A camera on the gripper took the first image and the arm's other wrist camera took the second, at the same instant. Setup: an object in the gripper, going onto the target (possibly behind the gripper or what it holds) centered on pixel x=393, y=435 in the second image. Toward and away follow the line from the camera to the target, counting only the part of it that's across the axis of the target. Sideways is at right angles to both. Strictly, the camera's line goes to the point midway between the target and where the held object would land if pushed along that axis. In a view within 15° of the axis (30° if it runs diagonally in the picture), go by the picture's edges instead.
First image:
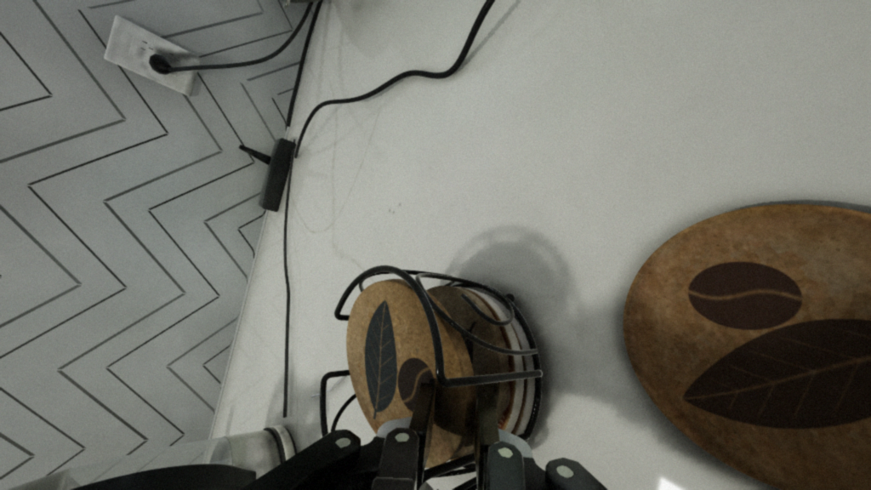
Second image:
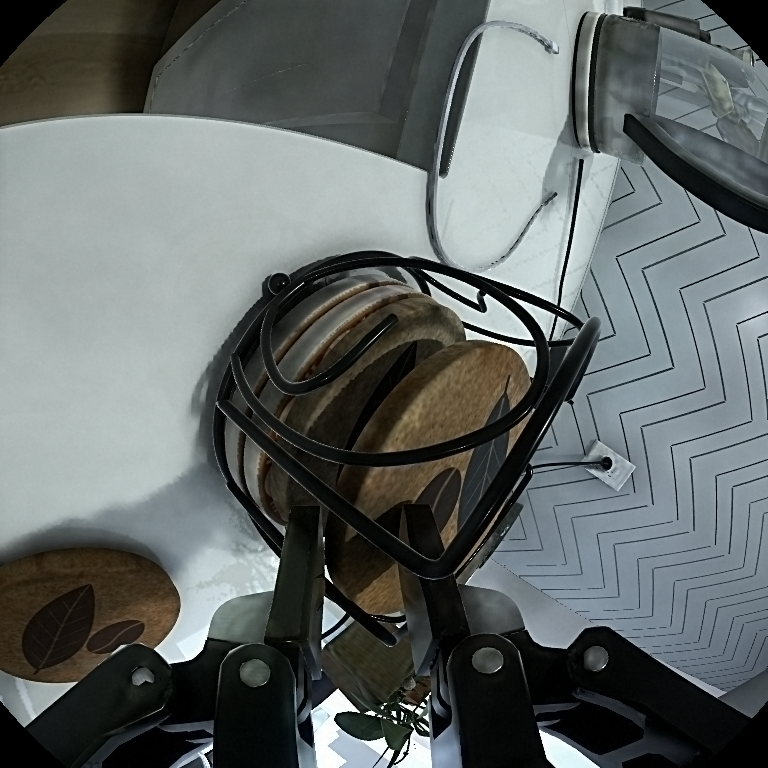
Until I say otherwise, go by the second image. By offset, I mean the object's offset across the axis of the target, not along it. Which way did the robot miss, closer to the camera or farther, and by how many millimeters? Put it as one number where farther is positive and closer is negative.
-1 mm
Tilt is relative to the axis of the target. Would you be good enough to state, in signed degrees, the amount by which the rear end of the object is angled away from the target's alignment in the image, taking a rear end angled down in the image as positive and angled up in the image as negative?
-5.4°
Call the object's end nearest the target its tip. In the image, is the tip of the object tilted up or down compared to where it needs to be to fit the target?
down
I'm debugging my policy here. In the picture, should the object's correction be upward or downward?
Upward
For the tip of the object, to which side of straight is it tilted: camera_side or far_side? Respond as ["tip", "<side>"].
["tip", "far_side"]
